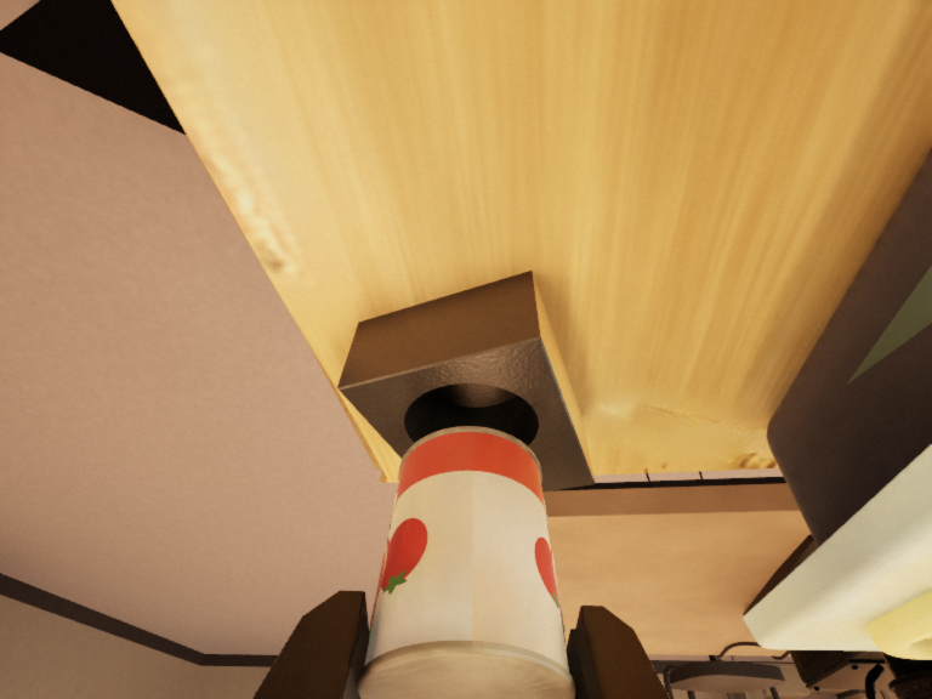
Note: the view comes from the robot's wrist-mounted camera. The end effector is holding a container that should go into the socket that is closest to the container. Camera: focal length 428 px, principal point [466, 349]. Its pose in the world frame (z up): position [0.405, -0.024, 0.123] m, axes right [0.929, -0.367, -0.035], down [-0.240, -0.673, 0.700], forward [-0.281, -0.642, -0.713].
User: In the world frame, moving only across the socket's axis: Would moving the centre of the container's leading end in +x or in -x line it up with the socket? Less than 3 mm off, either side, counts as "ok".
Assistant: ok
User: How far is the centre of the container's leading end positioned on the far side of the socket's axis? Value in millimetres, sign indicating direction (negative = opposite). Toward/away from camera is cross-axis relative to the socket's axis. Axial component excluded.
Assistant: 0
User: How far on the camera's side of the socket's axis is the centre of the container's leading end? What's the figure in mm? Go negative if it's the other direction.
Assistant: 0
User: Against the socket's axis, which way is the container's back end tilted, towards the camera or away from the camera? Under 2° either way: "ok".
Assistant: towards
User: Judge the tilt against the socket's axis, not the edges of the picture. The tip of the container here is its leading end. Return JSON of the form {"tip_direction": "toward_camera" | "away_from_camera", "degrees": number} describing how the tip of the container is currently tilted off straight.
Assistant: {"tip_direction": "away_from_camera", "degrees": 11}
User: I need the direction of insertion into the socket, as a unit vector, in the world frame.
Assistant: [0.00, 0.00, -1.00]
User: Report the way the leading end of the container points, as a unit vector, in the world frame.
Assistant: [-0.08, -0.17, -0.98]
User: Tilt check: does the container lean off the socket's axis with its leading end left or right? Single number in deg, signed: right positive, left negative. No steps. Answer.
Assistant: -1
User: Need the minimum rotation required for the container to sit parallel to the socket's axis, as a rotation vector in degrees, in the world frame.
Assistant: [10, -5, 0]
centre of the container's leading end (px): [470, 476]
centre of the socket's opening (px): [471, 427]
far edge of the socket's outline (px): [470, 462]
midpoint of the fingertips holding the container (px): [466, 631]
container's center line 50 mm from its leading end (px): [466, 654]
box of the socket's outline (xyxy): [404, 383, 538, 462]
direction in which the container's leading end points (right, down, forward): [0.02, -0.56, 0.83]
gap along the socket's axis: 19 mm
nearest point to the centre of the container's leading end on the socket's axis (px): [469, 477]
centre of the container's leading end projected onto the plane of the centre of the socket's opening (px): [471, 426]
